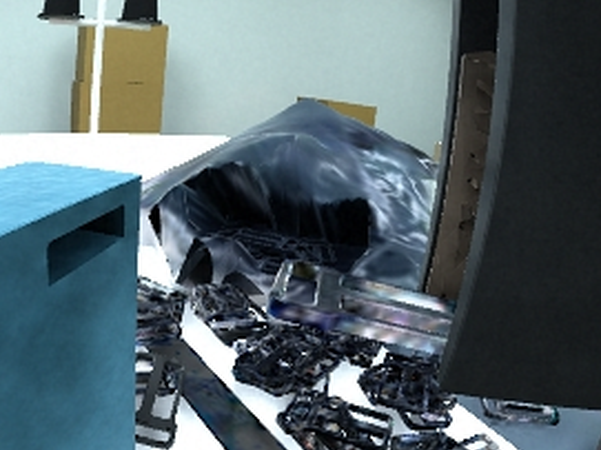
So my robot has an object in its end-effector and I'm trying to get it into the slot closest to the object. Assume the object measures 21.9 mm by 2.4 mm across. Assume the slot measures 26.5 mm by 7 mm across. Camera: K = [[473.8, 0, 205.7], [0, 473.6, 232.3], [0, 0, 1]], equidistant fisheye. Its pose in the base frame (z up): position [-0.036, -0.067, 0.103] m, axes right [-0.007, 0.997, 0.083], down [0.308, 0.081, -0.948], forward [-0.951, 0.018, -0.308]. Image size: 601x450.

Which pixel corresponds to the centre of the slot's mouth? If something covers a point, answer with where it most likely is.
(91, 240)

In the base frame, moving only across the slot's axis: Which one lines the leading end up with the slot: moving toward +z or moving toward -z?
+z

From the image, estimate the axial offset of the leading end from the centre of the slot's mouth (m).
0.032 m

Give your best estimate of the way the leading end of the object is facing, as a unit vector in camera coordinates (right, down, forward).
[-0.95, -0.23, 0.22]

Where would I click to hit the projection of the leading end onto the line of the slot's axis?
(276, 275)

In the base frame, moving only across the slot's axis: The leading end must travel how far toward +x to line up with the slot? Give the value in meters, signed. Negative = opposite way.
-0.001

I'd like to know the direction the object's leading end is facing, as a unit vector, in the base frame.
[-0.27, -0.96, 0.08]

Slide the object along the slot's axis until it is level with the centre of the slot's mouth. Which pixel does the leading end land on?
(88, 245)

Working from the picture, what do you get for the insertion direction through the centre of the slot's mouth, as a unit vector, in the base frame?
[-0.28, -0.96, 0.00]

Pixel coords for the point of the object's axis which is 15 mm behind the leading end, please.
(370, 305)

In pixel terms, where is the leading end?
(275, 281)

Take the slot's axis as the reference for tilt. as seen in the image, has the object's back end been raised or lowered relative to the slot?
it's been lowered.

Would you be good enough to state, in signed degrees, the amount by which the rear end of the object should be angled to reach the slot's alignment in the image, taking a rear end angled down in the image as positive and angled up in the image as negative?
-4°

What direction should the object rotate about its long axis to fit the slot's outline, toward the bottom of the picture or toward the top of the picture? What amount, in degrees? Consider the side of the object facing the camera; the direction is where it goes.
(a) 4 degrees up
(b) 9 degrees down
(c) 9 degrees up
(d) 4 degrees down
d

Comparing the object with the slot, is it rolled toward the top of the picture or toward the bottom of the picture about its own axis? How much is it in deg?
Up, 4 degrees

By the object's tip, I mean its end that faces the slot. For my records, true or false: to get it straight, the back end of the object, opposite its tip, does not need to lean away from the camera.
True

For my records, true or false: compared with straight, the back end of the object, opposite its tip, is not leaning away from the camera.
False

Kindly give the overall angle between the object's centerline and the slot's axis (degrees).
4 degrees
